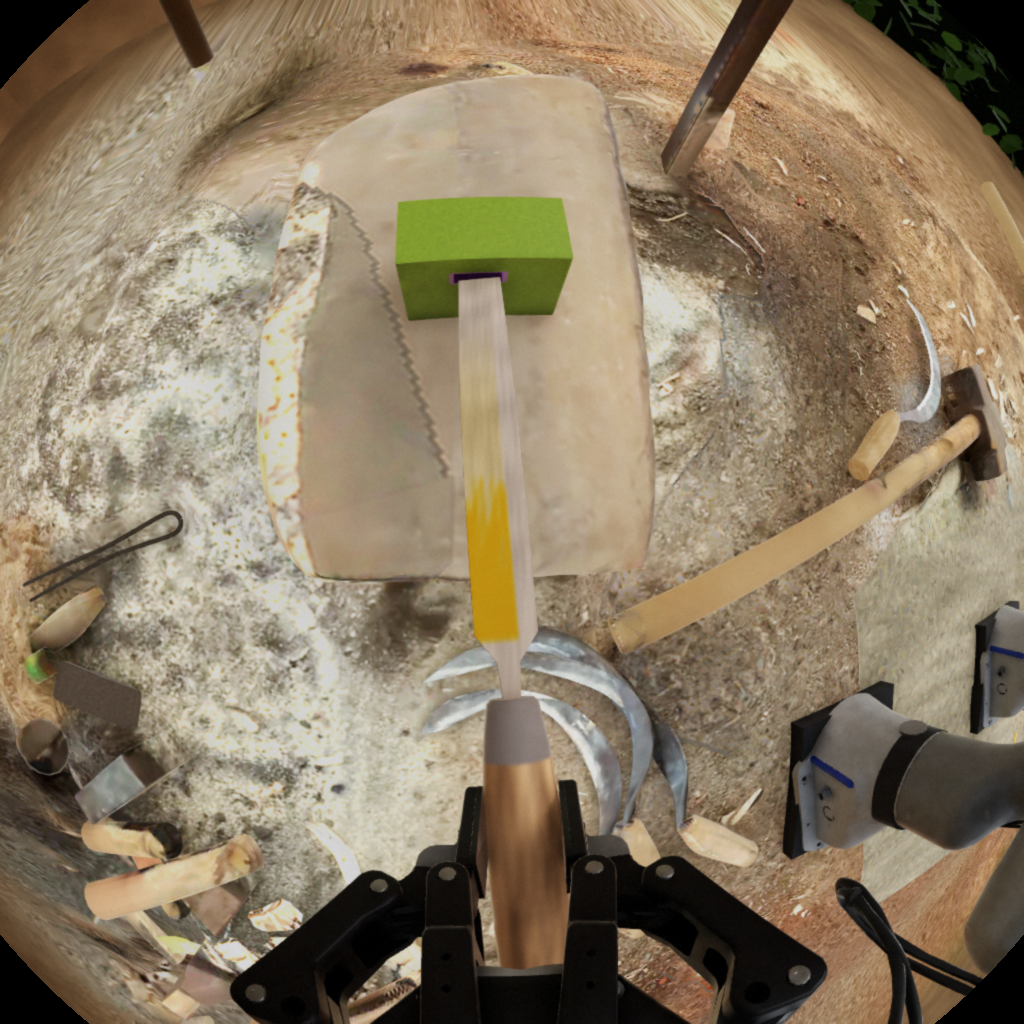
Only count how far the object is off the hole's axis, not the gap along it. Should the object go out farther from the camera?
Yes
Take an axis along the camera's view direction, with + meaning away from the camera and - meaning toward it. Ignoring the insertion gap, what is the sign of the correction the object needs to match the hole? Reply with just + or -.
+
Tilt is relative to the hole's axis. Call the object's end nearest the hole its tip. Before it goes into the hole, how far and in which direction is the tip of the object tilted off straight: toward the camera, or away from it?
14° away from the camera
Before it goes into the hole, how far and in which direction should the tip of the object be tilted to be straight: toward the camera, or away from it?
14° toward the camera
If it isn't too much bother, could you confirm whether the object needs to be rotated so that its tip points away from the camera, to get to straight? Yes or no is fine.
No
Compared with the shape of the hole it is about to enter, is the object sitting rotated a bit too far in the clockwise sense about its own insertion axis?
No
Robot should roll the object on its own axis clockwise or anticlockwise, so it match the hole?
clockwise
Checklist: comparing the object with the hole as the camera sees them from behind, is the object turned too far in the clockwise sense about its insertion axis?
No
